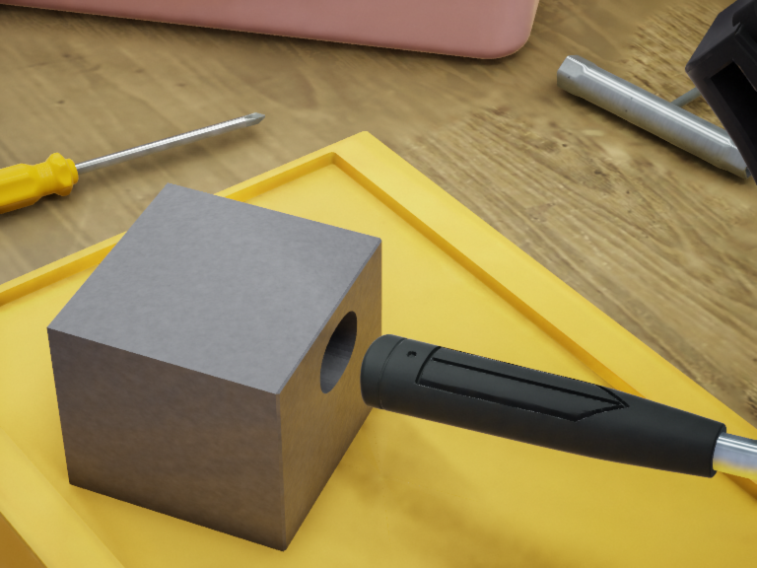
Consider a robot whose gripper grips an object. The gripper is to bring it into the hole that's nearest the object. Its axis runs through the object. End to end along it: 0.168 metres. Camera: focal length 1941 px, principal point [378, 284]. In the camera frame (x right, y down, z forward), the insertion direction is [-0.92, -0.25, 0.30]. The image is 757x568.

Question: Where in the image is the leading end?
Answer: [371, 367]

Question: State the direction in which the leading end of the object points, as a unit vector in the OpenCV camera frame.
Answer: [-0.89, -0.20, 0.40]

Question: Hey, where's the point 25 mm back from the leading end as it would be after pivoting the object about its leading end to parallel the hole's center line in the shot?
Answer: [473, 396]

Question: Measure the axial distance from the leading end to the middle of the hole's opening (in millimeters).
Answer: 8.7

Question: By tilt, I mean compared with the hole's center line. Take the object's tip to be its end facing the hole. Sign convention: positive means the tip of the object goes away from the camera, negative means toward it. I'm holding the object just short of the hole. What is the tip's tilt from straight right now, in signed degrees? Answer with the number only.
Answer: 6.3

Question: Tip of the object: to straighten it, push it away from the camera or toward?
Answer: Toward

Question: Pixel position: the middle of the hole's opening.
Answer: [338, 352]

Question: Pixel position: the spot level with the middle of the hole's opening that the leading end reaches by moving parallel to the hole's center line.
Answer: [336, 358]

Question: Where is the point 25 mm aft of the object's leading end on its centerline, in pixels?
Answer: [470, 392]

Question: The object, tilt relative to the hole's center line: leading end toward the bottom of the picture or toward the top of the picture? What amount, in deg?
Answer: 1.9 degrees down

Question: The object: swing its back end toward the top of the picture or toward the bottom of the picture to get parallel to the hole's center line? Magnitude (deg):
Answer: 1.9 degrees down

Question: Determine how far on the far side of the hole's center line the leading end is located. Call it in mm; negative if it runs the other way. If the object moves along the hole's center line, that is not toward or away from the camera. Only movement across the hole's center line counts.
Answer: -0.6

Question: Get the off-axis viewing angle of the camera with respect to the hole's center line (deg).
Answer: 72.1
